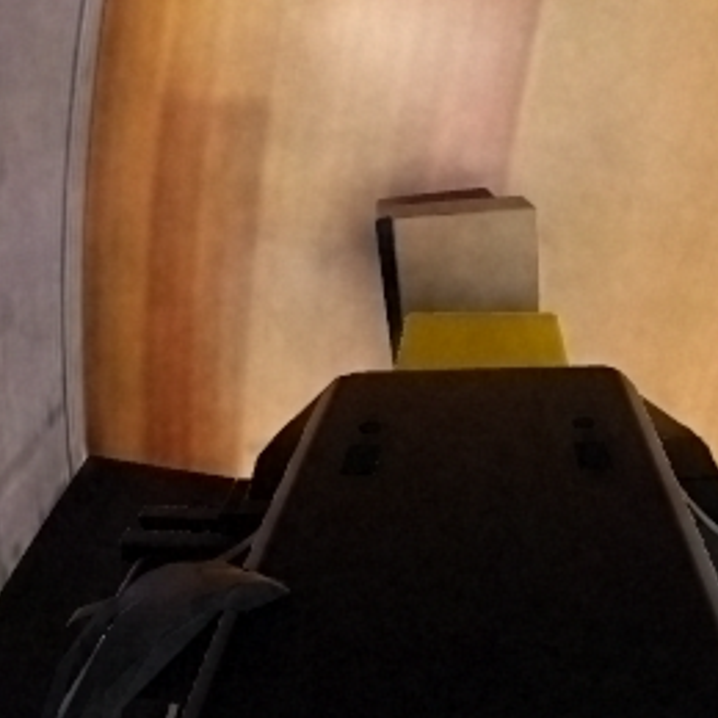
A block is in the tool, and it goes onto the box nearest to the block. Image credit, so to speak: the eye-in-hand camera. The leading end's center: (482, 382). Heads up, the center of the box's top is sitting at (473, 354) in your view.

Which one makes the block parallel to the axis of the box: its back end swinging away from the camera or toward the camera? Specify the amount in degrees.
toward, 4°
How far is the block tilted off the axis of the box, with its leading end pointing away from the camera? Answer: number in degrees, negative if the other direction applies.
-4
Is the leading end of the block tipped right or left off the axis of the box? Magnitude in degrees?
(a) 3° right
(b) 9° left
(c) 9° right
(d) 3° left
c
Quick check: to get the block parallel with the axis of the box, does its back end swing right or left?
right
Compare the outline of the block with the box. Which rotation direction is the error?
Clockwise
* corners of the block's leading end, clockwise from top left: (405, 311), (558, 310), (552, 447), (413, 448)
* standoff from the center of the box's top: 14.8 mm
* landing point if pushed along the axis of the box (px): (473, 355)
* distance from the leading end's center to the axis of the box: 0.2 mm
